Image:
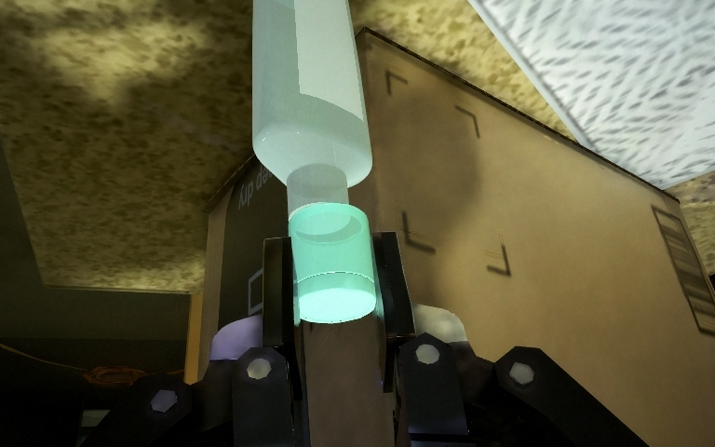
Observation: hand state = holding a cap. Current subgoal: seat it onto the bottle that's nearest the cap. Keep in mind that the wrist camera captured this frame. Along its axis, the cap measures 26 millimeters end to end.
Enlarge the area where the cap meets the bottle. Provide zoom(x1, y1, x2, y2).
zoom(240, 160, 420, 340)
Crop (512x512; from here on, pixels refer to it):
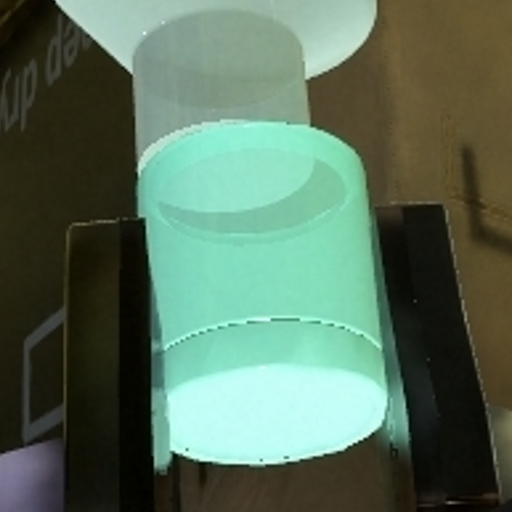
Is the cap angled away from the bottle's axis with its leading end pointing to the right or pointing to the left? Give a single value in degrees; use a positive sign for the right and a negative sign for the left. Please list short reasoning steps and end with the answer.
Leading end at (251, 181)
20 mm back along its center line: (265, 365)
If it were straight, that would be at (265, 365)
The difference has a component of 0.8 px to the left
At about 10.77 px/mm, that's 0.8 / 10.77 = 0.1 mm
Its tail end leans asin(0.1 / 20) = 0° that way
So: 0
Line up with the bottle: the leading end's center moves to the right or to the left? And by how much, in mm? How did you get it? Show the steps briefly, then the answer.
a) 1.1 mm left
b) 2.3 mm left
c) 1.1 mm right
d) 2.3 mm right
Leading end at (251, 181), bottle at (226, 168)
Gap along the axis ≈ 1.5 mm
Pushed straight on, it lands at (250, 168)
Its miss has a component of 23.6 px to the right
Scale that way ≈ 10.08 px/mm
Offset = 23.6 / 10.08 = 2.3 mm
So: b
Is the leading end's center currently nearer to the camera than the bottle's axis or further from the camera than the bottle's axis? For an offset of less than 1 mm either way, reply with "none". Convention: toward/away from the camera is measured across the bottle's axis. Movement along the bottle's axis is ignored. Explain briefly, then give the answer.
Leading end at (251, 181), bottle at (226, 168)
Gap along the axis ≈ 1.5 mm
Pushed straight on, it lands at (250, 168)
Its miss has a component of 1.9 px further from the camera
Scale that way ≈ 5.22 px/mm
Offset = 1.9 / 5.22 = 0.4 mm
So: none
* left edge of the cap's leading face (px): (136, 189)
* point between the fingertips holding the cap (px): (257, 287)
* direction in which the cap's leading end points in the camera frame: [-0.09, -0.85, 0.51]
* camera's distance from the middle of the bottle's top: 16.6 cm
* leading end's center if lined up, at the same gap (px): (227, 181)
